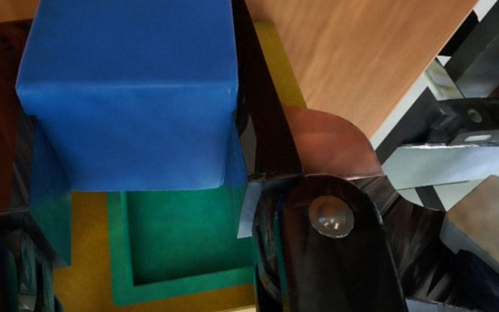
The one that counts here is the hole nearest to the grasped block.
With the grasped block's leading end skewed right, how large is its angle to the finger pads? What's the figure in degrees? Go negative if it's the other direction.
0

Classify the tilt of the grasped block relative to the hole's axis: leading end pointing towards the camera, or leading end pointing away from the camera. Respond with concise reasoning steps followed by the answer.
If it were straight, the grasped block would be seen about 34° from end-on
It's seen about 35° from end-on
Its back end leans 35 - 34 = 1° away from the camera, so its leading end points towards the camera
So: towards

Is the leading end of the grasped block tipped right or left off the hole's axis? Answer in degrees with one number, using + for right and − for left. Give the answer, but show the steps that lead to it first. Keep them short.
Leading end at (148, 125)
30 mm back along its center line: (131, 11)
If it were straight, that would be at (132, 14)
The difference has a component of 0.3 px left
At about 6.71 px/mm, that's 0.3 / 6.71 = 0.0 mm
Its back end leans asin(0.0 / 30) = 0° that way
So: 0

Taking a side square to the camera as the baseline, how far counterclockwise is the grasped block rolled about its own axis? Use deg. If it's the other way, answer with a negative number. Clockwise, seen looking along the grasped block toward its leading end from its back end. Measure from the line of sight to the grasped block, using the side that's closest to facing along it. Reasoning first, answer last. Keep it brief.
Across its leading end, its midline runs from (76, 126) to (220, 124)
Square to the camera, that would run from (75, 136) to (218, 114)
So it's rolled about 9° clockwise
So: -9

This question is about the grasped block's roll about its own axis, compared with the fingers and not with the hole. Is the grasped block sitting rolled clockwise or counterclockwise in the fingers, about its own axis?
clockwise

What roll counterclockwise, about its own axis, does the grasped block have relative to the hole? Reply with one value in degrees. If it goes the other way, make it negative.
-9

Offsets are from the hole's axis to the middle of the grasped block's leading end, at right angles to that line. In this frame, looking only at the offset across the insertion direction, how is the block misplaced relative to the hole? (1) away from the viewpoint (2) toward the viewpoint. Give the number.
1

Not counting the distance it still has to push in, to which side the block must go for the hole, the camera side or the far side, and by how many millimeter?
To the camera side, 4.3 mm.

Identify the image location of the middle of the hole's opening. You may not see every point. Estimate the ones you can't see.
(187, 207)

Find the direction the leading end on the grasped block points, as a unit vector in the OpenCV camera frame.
[0.00, 0.59, 0.81]

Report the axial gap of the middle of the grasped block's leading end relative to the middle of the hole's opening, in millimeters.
34.6

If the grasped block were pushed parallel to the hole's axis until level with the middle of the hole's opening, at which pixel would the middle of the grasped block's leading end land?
(158, 195)

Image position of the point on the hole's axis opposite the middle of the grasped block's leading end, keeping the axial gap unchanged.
(185, 139)
